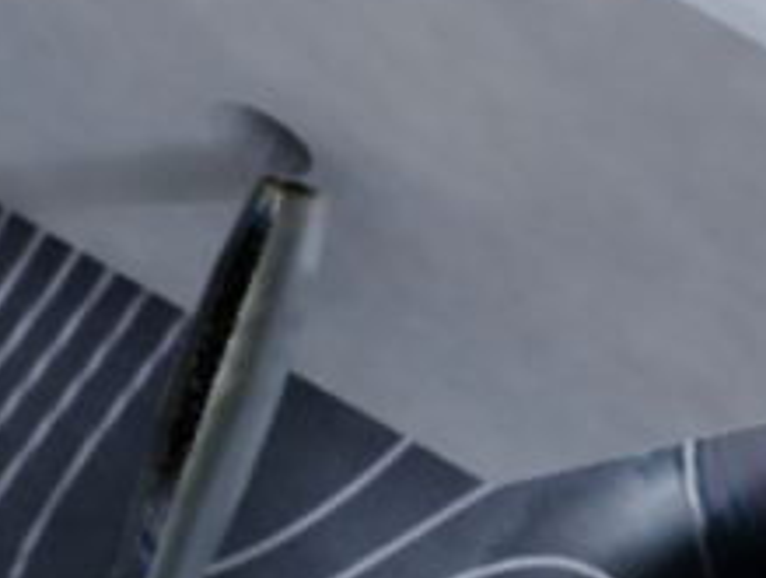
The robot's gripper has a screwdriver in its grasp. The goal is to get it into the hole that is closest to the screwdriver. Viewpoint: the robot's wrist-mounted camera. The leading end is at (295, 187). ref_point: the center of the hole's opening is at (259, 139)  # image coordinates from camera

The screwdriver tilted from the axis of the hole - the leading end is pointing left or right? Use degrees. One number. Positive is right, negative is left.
-10.0
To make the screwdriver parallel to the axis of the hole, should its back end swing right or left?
left
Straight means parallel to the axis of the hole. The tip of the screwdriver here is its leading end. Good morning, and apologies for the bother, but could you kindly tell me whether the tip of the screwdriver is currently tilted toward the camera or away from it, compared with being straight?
Toward
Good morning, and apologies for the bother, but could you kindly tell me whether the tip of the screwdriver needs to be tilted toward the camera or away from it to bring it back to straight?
Away
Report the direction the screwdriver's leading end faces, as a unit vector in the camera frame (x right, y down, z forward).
[0.34, -0.94, -0.06]
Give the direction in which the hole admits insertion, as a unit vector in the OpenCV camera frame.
[0.49, -0.85, 0.17]
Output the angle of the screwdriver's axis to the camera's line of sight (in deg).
81.8
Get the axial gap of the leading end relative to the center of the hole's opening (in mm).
2.0
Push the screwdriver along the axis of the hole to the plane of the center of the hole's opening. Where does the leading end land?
(309, 162)
